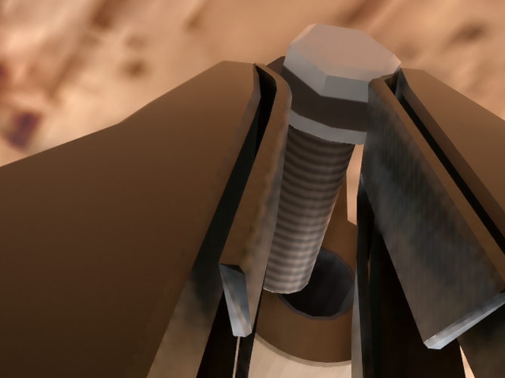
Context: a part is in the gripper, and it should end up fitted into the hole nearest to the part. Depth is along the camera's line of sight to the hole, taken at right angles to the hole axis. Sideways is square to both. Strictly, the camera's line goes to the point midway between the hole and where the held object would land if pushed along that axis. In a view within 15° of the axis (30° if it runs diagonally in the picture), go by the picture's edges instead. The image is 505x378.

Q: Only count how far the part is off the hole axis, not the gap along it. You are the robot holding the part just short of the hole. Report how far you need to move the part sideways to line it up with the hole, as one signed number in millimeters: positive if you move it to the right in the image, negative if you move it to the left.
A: +4.1 mm
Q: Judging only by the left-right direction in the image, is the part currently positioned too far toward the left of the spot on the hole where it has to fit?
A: Yes
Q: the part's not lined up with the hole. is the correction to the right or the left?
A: to the right
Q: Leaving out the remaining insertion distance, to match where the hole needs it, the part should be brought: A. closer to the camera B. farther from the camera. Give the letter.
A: B
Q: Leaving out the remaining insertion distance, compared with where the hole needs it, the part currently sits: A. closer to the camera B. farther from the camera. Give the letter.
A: A
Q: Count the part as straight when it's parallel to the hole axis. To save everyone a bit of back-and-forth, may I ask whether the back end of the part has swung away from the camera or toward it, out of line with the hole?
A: Away
